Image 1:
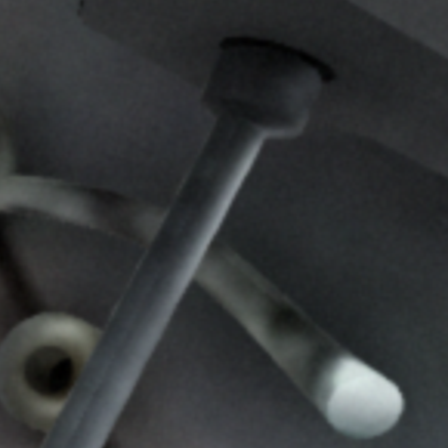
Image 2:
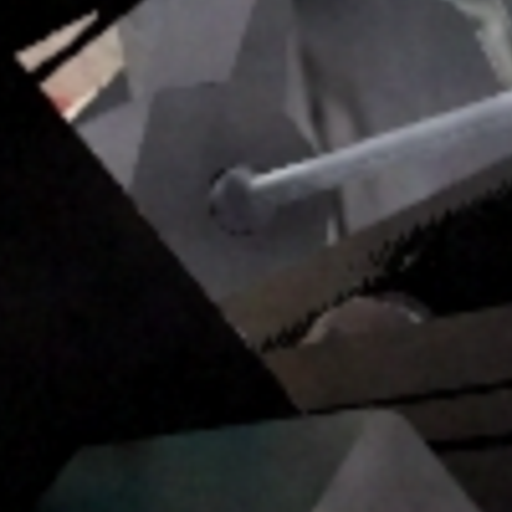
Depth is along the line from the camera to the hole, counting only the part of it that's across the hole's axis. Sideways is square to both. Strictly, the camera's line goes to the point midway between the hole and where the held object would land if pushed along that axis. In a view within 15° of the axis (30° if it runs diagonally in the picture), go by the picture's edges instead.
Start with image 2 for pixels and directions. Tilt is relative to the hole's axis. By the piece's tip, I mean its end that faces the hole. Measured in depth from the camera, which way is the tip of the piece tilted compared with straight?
Away from the camera
